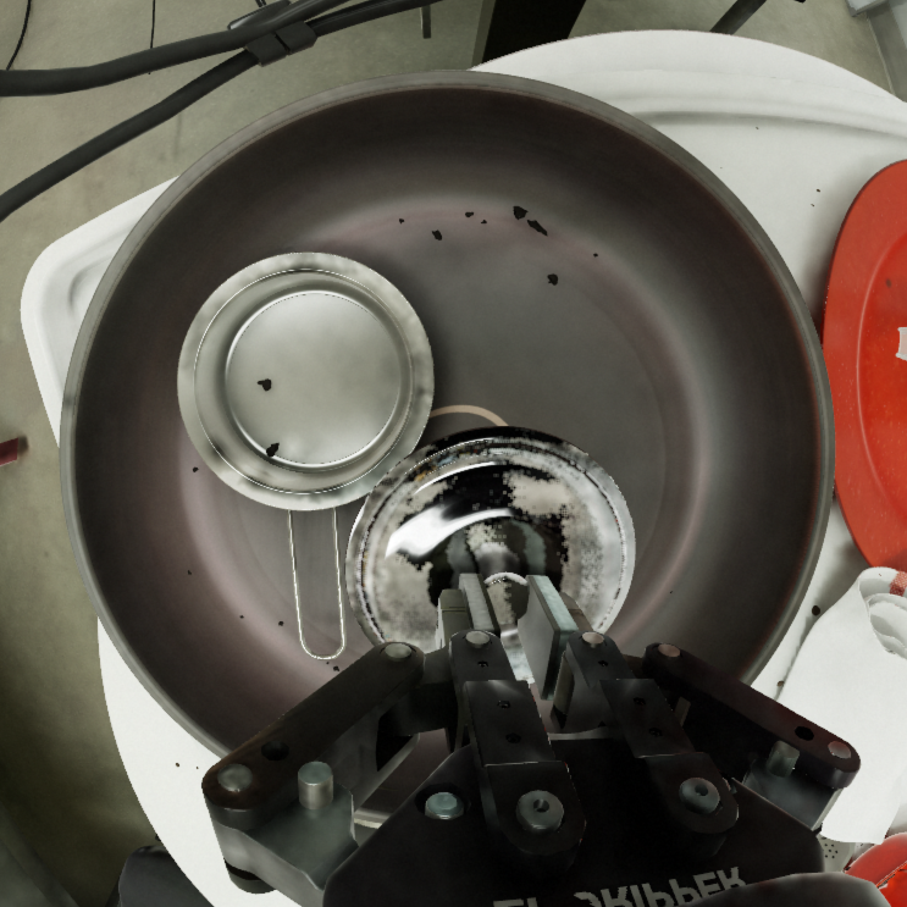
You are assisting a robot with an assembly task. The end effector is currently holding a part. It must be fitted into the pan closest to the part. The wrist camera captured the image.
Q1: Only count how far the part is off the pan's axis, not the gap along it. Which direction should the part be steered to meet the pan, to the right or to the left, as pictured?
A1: It should be steered to the left.
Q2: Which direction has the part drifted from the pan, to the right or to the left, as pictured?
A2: It has drifted to the right.
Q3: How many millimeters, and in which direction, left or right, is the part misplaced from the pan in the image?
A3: 5.8 mm, right
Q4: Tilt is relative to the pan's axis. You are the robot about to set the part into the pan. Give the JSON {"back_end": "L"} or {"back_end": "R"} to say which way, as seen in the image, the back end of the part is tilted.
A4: {"back_end": "R"}
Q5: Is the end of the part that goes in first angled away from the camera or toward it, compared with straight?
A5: toward
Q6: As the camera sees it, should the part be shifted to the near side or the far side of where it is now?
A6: the near side
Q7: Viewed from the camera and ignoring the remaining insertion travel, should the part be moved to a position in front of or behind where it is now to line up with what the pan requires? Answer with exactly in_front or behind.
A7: in_front
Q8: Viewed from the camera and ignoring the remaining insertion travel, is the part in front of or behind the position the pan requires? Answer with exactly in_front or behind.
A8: behind
